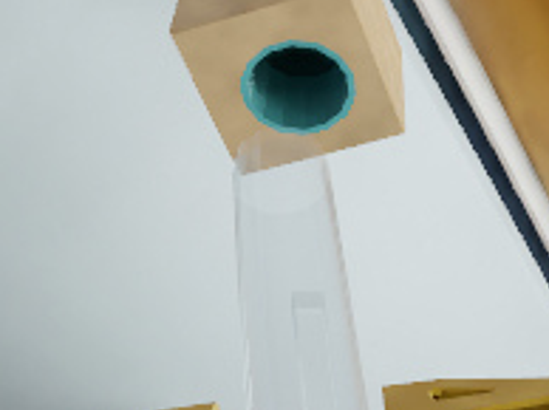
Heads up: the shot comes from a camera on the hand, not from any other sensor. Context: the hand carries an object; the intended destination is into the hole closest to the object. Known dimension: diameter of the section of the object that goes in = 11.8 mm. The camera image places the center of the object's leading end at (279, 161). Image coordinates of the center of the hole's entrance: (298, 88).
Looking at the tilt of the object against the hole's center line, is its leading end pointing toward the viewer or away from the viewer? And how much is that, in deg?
Toward, 1°

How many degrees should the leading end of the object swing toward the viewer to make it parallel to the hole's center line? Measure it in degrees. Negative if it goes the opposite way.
-1

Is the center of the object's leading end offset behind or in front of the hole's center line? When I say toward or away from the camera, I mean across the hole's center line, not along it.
Behind

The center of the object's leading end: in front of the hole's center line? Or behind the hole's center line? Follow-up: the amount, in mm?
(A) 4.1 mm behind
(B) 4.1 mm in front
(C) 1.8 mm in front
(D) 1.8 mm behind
A

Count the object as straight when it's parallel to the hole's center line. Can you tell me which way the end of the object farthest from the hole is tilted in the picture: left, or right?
Right

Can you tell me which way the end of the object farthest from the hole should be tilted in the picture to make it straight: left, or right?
Left

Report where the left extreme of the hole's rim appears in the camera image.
(247, 84)

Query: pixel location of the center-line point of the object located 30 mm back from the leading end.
(300, 350)

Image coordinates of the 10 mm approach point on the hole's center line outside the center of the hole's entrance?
(293, 137)

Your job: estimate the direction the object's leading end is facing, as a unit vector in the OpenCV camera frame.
[-0.08, -0.48, 0.87]

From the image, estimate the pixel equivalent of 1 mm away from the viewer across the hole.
6.5

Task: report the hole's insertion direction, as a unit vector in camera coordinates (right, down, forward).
[0.05, -0.47, 0.88]

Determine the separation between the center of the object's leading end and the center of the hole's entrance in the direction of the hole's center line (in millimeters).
9.7 mm

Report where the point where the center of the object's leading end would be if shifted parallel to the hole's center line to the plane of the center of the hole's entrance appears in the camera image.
(284, 114)

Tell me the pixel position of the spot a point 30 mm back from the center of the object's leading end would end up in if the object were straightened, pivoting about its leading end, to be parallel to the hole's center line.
(260, 346)
